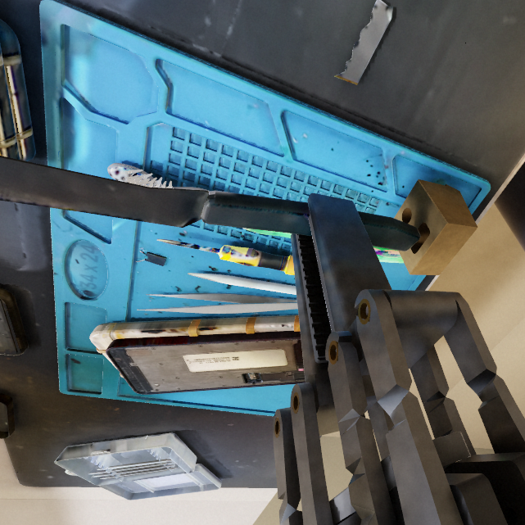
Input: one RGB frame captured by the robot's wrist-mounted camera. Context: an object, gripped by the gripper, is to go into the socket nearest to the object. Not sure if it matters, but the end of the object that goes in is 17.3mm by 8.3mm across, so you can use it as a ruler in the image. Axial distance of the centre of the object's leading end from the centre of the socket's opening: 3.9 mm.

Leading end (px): (415, 238)
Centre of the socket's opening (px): (419, 238)
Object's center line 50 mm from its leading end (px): (331, 224)
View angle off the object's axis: 54°
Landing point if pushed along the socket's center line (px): (421, 238)
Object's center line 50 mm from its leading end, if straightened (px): (332, 229)
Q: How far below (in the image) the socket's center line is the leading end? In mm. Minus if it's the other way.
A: +0.2
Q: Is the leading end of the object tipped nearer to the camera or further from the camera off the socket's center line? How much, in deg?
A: Nearer, 2°
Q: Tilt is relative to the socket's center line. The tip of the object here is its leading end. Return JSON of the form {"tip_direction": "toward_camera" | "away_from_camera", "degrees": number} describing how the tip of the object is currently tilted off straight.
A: {"tip_direction": "toward_camera", "degrees": 2}
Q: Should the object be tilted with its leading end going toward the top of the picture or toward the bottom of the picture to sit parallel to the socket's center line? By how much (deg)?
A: Up, 3°
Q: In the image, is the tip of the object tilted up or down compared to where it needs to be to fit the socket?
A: down
